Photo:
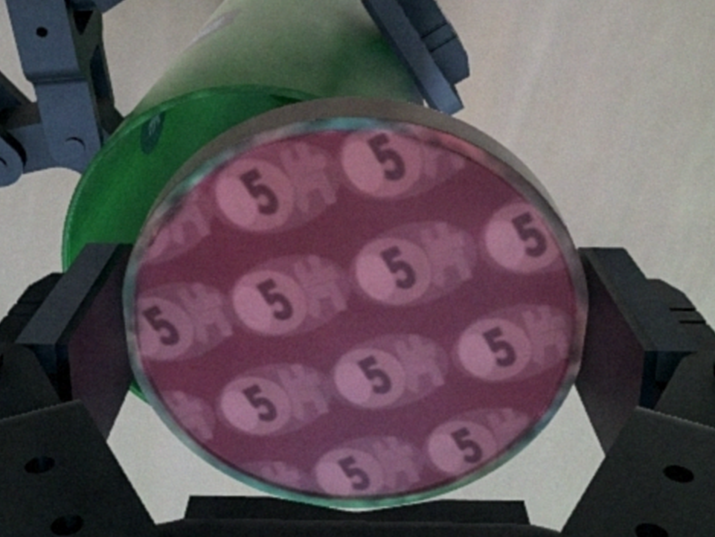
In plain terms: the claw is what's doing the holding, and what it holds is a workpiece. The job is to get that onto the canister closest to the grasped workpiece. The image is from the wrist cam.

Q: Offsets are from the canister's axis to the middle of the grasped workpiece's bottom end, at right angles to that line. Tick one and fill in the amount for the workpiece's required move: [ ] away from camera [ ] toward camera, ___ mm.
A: Away from camera, 2.1 mm
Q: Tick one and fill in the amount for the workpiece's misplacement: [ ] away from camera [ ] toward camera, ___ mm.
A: Toward camera, 2.1 mm
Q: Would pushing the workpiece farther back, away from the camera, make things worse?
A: No
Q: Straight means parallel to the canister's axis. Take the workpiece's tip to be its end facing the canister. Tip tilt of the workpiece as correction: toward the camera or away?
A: As correction, the tip should be tilted 4.3° away from the camera.
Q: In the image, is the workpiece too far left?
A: No
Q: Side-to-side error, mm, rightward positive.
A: 16.6 mm
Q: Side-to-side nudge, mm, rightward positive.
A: -16.6 mm
